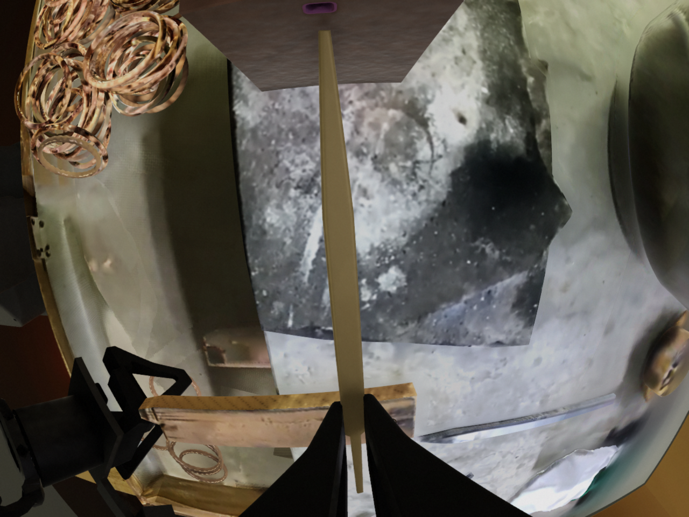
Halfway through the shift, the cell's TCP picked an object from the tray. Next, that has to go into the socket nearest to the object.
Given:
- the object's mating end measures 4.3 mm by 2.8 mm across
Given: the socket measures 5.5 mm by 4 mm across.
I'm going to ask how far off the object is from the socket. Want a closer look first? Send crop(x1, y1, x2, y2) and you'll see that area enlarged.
crop(240, 0, 410, 170)
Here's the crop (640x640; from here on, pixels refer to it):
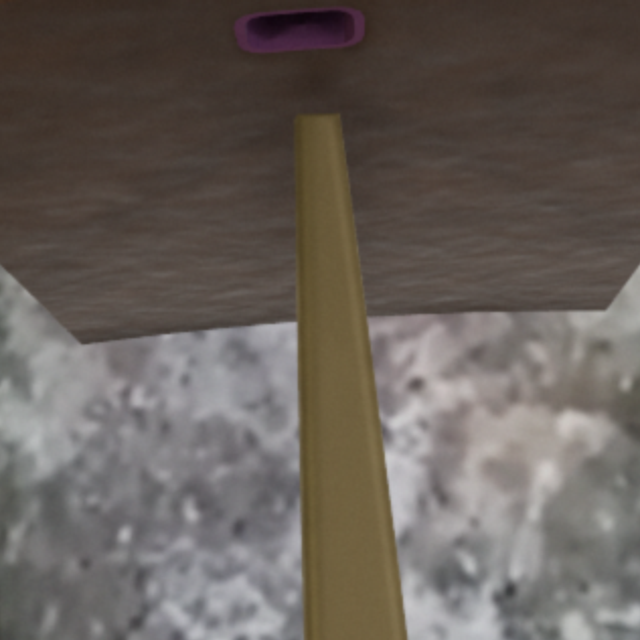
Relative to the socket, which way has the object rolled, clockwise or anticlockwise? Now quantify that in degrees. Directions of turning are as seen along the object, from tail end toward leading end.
11 deg clockwise
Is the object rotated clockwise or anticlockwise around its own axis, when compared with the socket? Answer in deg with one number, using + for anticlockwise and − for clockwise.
-11
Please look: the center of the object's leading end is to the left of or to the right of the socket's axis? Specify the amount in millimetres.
0.6 mm right
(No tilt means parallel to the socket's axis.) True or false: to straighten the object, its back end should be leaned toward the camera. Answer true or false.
true
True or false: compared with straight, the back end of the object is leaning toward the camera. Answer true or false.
false
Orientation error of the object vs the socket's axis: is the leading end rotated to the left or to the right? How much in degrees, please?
1 deg left
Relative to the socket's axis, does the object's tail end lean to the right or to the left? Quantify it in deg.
1 deg right
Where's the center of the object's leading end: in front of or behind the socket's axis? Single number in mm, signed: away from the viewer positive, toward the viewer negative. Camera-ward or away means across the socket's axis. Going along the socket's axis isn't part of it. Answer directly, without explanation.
7.9
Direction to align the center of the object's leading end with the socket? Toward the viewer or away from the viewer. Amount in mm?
7.9 mm toward
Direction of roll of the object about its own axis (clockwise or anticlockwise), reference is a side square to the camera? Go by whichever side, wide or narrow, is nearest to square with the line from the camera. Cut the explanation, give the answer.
clockwise
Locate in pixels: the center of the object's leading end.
(316, 116)
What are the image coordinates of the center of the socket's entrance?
(300, 30)
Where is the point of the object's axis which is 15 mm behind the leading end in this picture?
(334, 362)
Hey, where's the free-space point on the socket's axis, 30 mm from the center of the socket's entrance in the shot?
(332, 582)
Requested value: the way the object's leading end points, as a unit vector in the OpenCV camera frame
[-0.07, -0.91, -0.40]
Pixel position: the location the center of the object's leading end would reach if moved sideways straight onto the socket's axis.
(301, 58)
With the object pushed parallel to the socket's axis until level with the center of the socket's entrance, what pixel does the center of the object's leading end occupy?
(315, 90)
